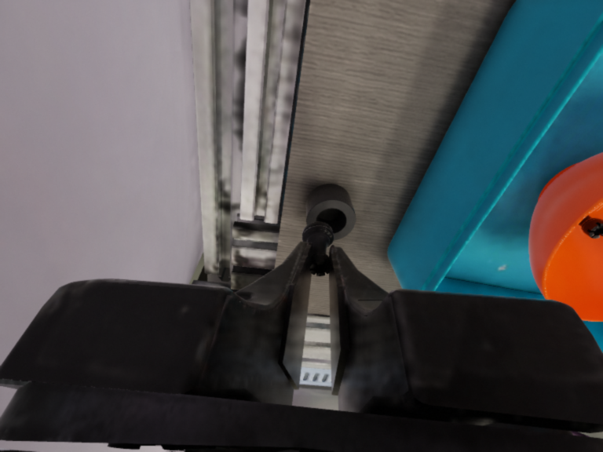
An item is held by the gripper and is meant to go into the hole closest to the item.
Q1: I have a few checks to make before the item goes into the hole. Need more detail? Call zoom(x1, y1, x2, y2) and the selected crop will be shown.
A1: zoom(250, 160, 360, 270)
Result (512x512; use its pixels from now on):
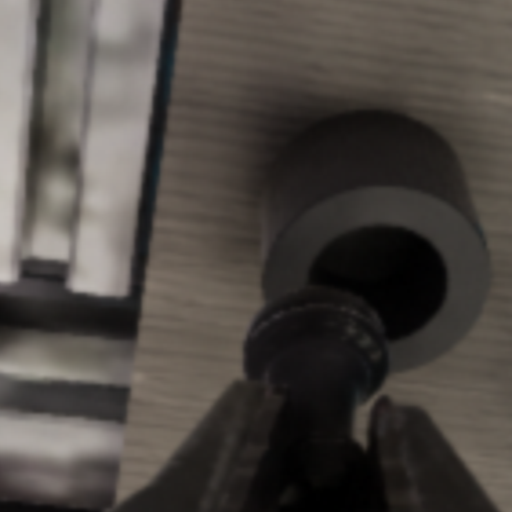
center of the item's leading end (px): (313, 338)
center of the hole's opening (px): (377, 286)
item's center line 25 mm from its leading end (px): (326, 492)
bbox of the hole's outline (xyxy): [306, 224, 448, 343]
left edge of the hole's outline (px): (306, 294)
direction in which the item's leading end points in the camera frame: [-0.01, -0.64, 0.76]
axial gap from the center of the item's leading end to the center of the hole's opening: 17.1 mm
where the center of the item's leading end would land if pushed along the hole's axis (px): (308, 264)
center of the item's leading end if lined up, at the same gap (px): (388, 361)
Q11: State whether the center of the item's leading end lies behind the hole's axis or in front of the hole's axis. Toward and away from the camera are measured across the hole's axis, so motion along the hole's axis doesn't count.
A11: in front
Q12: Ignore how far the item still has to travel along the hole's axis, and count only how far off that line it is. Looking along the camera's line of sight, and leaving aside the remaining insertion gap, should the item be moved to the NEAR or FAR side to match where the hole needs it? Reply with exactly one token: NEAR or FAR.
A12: FAR
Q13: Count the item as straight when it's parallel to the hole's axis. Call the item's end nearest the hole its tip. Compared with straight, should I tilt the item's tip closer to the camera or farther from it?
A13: Farther from the camera.
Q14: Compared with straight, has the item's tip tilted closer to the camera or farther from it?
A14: Closer to the camera.
